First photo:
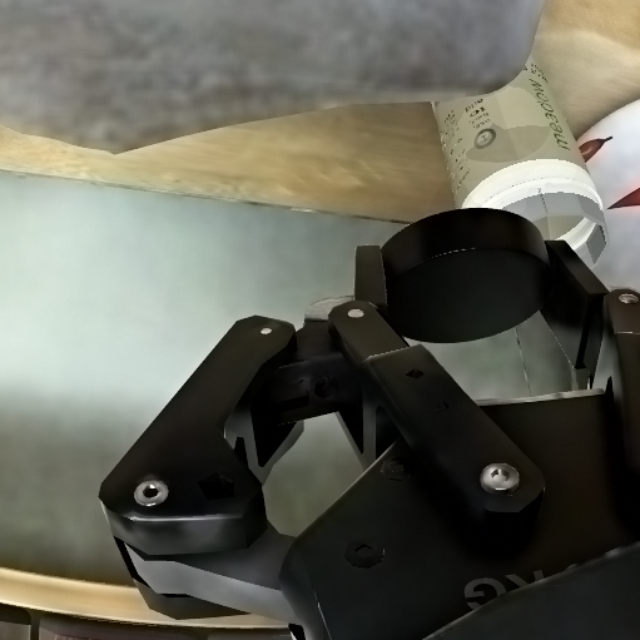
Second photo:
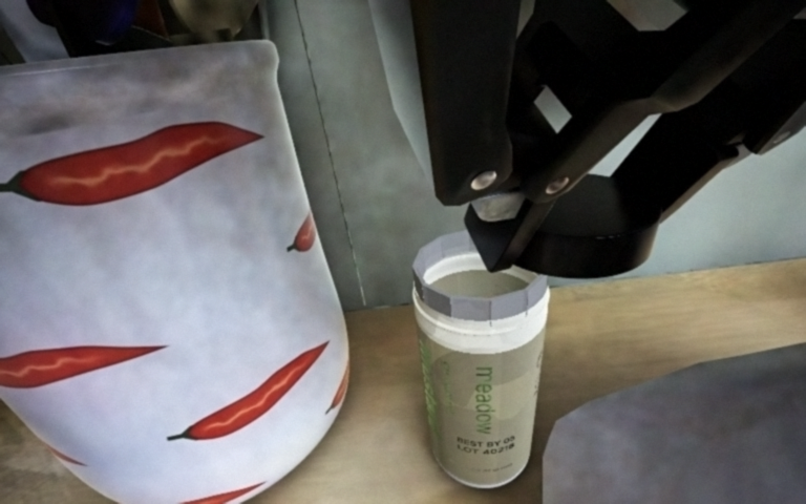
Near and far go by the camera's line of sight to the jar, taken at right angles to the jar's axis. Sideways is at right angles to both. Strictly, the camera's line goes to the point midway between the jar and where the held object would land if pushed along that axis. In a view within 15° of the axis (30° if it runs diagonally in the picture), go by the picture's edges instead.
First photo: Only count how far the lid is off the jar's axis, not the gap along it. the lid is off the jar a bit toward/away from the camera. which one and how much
toward, 15.0 mm
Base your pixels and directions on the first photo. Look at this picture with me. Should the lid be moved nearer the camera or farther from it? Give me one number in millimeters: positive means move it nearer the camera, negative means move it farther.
-15.0 mm
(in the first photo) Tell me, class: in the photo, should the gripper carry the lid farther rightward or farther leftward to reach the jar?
It should carry it farther rightward.
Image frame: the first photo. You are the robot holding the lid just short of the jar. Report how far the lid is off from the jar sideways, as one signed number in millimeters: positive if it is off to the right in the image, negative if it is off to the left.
-25.1 mm
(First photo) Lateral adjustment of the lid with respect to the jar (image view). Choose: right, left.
Right
